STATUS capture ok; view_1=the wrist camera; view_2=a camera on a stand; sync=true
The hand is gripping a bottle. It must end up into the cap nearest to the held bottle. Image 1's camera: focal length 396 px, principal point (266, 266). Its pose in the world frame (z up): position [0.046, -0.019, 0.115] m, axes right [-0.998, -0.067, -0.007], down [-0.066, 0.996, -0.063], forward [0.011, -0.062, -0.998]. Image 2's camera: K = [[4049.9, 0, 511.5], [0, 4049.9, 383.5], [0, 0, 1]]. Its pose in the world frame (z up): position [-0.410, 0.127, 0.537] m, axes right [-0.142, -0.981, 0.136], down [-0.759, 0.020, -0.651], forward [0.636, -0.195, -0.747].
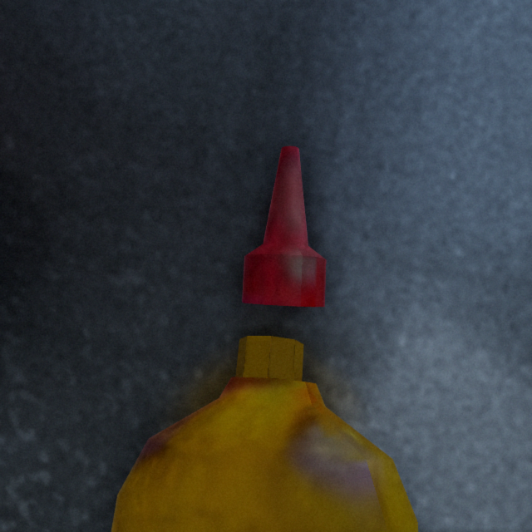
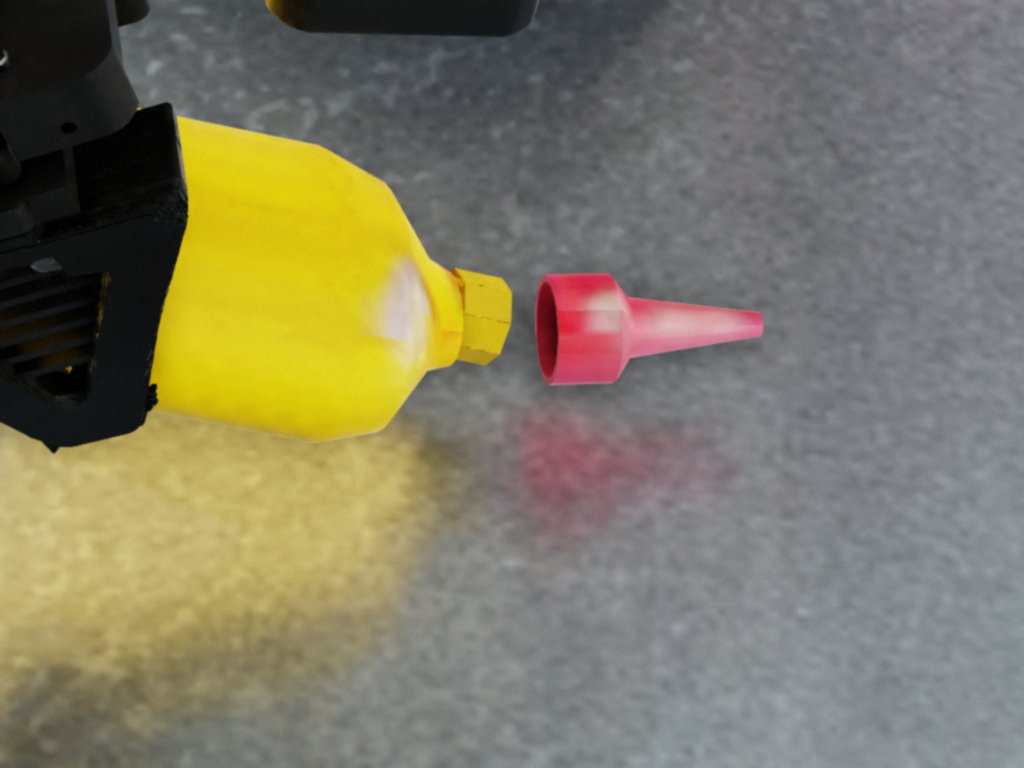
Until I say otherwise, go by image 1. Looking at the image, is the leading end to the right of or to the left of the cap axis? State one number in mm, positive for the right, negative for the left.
-2
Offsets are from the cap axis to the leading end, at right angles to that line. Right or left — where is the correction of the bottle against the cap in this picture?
Right
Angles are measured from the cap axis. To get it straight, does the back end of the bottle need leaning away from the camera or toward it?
Away from the camera
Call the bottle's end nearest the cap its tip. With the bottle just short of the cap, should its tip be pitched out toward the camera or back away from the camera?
Out toward the camera
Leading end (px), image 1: (271, 341)
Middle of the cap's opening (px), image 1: (283, 303)
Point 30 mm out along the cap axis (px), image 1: (275, 430)
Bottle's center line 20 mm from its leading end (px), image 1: (264, 432)
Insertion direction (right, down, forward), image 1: [0.07, -1.00, 0.05]
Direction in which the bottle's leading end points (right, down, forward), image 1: [0.08, -0.93, 0.35]
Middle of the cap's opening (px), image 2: (548, 330)
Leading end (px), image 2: (493, 321)
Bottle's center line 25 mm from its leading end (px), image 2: (361, 294)
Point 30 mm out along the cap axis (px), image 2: (377, 333)
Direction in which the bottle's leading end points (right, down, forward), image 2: [0.90, 0.18, 0.40]
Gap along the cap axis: 9 mm
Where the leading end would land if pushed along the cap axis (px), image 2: (546, 320)
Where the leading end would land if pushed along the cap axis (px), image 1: (274, 303)
